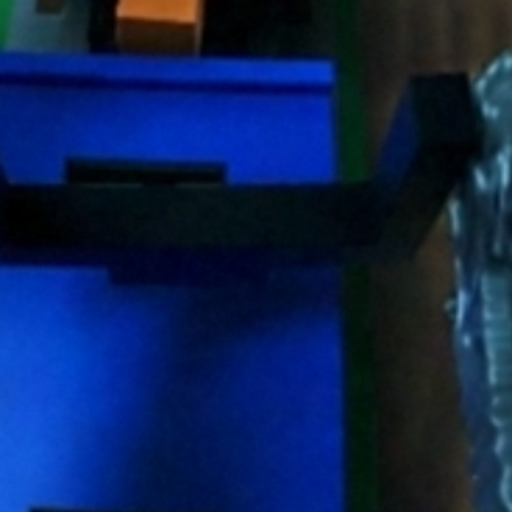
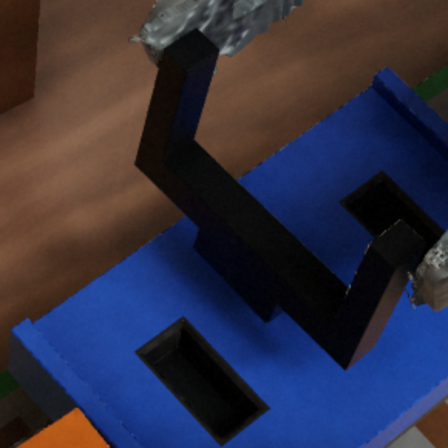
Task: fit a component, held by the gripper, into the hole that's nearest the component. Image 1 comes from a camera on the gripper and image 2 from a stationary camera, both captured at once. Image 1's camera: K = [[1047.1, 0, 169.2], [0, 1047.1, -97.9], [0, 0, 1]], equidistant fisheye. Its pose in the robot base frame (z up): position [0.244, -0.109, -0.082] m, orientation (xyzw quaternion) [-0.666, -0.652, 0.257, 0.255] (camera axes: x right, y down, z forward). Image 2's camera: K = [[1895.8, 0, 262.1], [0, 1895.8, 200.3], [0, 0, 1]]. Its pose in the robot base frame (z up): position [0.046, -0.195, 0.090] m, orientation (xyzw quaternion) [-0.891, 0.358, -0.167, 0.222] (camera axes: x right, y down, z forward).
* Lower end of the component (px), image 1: (189,261)
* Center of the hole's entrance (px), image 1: (143,196)
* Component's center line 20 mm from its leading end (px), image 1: (189,205)
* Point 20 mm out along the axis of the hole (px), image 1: (138,127)
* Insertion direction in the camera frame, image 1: [0.01, 0.68, 0.74]
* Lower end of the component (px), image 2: (242,280)
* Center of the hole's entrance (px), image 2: (202,380)
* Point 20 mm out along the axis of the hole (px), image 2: (214,329)
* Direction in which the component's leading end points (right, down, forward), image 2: [-0.20, 0.55, 0.81]
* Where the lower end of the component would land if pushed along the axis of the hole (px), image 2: (235,308)
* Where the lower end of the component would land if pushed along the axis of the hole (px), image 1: (189,291)
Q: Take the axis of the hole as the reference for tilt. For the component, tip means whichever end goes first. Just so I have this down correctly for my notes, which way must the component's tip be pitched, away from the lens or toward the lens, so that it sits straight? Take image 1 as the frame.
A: Toward
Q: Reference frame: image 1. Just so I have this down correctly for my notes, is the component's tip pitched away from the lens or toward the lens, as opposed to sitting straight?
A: Away
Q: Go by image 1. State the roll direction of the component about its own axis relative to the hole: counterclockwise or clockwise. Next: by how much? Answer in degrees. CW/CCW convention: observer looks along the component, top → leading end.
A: 2° counterclockwise
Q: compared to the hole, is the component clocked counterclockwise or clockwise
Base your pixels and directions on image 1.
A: counterclockwise
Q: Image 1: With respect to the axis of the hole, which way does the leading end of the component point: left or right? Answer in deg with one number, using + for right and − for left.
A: 1
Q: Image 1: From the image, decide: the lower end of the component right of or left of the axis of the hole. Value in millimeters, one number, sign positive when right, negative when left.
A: 6.1
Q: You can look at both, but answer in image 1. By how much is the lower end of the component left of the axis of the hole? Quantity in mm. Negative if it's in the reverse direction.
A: -6.1
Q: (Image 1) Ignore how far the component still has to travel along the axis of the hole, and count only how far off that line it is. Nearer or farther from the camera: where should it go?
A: farther
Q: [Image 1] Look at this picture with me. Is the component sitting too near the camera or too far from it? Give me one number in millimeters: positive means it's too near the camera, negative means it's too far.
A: +15.1 mm
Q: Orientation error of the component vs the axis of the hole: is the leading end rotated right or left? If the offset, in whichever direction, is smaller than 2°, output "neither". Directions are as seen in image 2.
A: Left
